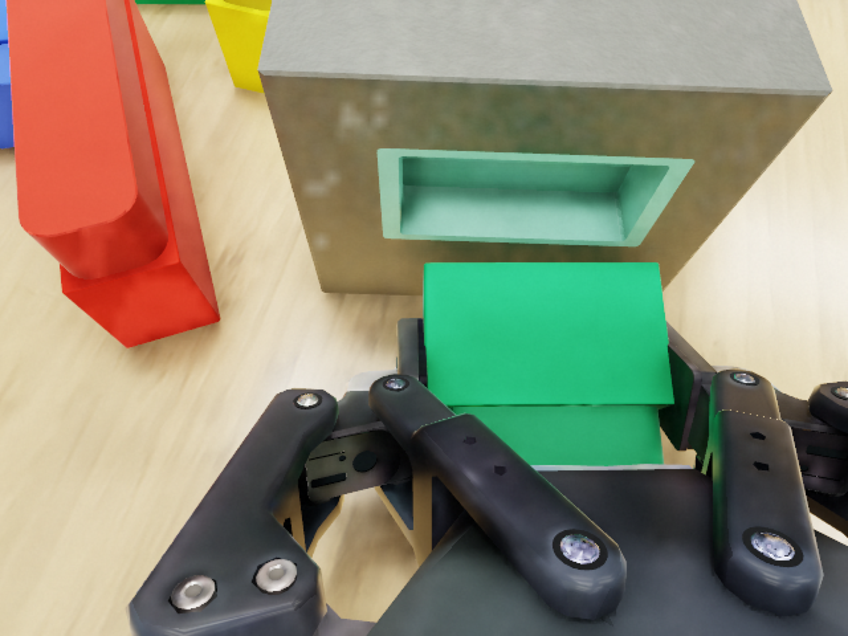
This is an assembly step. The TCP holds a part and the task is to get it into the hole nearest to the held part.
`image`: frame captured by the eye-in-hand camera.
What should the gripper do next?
Tilt the part's tail end 10 deg toward the camera, pivoting on its leading end. Move the part 0.8 mm left and 26.0 mm toward the camera. Then push it straight in.
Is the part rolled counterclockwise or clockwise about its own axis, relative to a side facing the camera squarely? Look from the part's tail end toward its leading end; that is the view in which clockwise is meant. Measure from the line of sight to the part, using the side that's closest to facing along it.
clockwise
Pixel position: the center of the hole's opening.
(522, 203)
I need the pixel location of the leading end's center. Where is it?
(530, 282)
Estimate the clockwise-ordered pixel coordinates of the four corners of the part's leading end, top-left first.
(423, 262), (659, 262), (620, 298), (422, 298)
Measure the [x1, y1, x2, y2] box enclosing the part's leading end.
[422, 262, 659, 298]
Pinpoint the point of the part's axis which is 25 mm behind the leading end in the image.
(536, 366)
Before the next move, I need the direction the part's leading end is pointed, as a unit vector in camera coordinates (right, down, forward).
[-0.01, -0.96, 0.28]
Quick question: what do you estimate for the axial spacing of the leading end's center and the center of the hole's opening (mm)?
9.1 mm
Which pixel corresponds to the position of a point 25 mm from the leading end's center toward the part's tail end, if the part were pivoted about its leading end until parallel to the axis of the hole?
(536, 361)
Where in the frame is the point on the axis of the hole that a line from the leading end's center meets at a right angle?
(524, 232)
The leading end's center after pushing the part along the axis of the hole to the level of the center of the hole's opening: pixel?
(529, 255)
